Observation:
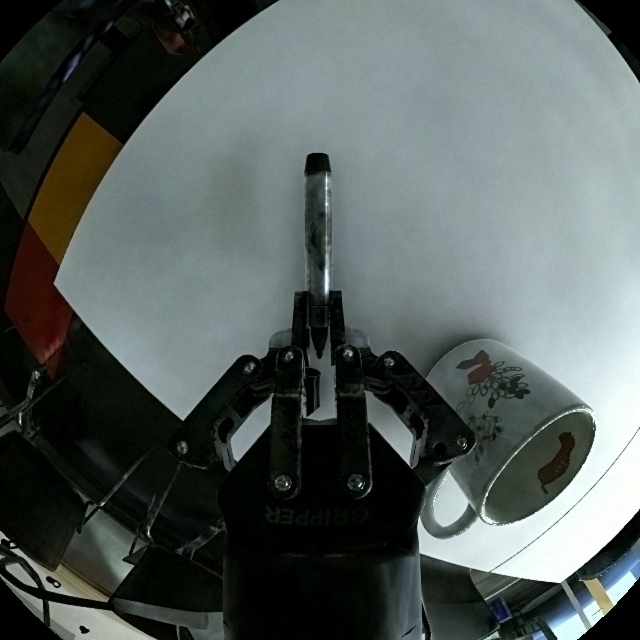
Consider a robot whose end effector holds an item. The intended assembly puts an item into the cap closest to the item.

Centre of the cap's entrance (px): (309, 371)
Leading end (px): (319, 359)
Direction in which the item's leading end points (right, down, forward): [0.01, 0.95, 0.32]
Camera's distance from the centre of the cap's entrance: 19.3 cm
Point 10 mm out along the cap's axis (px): (312, 358)
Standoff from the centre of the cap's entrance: 15 mm
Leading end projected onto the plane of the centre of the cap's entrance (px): (315, 380)
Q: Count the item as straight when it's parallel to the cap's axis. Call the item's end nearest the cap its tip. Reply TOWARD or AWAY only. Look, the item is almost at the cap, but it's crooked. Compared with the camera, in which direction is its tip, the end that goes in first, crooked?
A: AWAY
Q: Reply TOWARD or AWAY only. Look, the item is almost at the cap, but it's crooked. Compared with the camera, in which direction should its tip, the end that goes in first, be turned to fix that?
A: TOWARD
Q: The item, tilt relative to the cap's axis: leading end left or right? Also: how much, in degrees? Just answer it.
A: Right, 11°
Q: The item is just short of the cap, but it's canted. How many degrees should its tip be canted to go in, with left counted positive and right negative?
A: +11°
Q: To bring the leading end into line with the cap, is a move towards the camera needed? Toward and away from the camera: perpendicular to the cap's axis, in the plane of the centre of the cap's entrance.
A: No
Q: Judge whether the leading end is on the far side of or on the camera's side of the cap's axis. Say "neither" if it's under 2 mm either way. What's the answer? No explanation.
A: Camera's side
